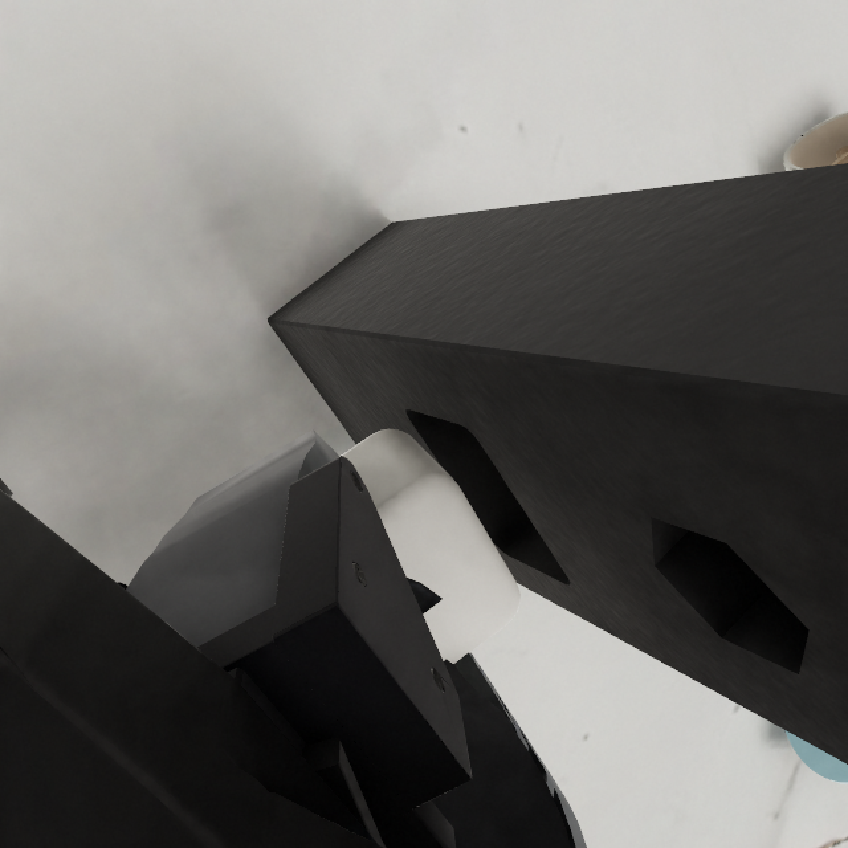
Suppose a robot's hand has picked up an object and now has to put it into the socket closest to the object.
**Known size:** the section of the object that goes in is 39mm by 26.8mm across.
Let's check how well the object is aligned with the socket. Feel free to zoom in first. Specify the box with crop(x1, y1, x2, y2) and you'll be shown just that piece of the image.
crop(340, 290, 710, 660)
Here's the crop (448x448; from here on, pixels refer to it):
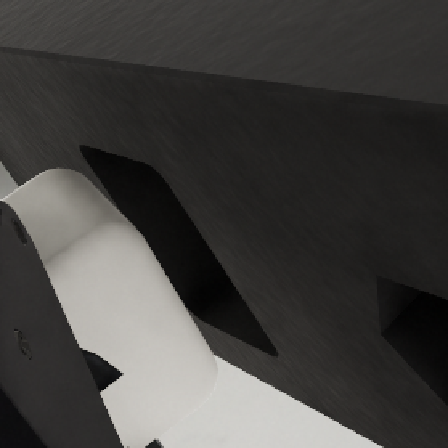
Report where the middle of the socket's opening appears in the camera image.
(176, 249)
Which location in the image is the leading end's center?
(151, 267)
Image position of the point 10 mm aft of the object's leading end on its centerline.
(100, 303)
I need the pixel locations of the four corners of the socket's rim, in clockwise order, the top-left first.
(73, 141), (156, 166), (285, 362), (192, 315)
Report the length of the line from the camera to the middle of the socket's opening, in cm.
18.1 cm
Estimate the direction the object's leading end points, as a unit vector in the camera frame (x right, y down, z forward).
[0.81, -0.57, 0.12]
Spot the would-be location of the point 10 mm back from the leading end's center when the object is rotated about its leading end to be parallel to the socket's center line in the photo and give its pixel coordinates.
(105, 309)
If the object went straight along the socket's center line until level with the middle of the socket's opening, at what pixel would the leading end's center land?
(174, 246)
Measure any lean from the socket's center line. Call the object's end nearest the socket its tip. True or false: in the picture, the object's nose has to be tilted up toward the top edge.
True
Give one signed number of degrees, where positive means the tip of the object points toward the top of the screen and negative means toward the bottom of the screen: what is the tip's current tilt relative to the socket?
-7
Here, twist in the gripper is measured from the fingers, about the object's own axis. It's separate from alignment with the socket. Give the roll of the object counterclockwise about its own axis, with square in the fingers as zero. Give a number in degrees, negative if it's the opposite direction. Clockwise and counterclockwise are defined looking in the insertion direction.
-7
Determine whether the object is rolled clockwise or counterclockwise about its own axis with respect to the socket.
clockwise
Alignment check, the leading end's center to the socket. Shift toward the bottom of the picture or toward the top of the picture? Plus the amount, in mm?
down, 0.6 mm
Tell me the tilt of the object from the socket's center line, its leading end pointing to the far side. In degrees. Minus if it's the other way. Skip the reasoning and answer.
-8
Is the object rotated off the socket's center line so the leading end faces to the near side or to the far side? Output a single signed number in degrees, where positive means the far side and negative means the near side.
-8
